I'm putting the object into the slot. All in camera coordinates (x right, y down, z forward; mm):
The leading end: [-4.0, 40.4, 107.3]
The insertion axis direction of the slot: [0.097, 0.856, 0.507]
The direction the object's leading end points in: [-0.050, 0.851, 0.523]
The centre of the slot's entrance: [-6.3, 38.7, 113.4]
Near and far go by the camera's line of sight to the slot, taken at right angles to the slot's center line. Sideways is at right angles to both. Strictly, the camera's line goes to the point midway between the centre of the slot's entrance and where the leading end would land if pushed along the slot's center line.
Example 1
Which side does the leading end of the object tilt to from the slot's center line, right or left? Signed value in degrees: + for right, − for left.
-8
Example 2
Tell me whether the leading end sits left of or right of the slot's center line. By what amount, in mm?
1.3 mm right
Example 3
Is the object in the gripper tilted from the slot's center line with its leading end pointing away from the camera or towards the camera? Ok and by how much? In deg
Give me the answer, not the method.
2° away
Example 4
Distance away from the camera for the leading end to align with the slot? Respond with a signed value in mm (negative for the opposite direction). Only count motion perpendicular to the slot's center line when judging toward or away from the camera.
+6.5
